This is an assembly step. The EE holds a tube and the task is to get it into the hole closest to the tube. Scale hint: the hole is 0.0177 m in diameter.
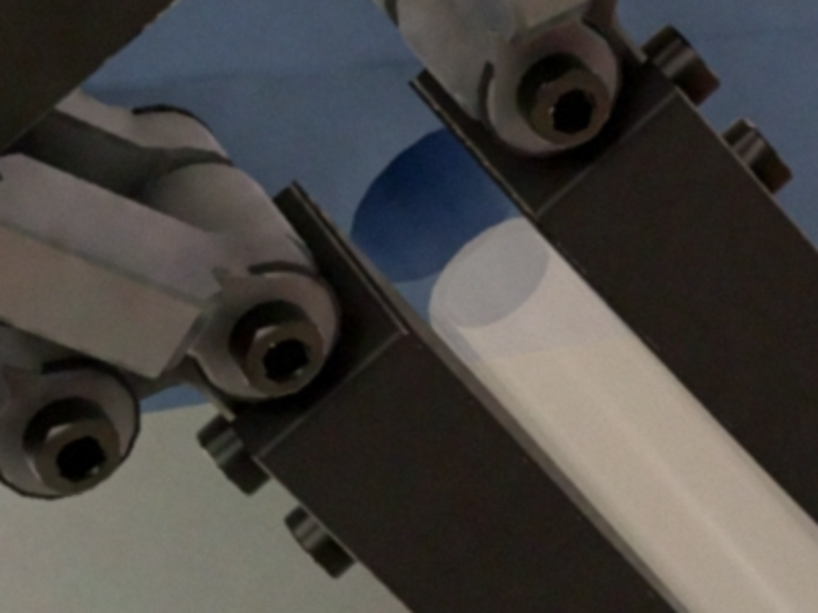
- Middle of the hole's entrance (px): (439, 201)
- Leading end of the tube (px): (497, 280)
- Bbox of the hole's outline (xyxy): [350, 119, 526, 282]
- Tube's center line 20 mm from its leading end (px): (634, 437)
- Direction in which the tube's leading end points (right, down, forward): [-0.60, -0.59, 0.54]
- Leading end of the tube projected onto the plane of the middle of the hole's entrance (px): (400, 167)
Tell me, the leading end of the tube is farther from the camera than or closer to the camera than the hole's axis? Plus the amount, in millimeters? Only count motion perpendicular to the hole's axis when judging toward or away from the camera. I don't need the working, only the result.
7.2 mm closer
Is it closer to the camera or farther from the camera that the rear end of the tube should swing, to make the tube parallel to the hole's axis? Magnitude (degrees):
1 deg farther
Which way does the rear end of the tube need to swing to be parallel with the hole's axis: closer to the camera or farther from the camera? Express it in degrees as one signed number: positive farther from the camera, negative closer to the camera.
1
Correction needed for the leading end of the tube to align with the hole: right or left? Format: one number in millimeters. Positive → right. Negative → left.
0.6
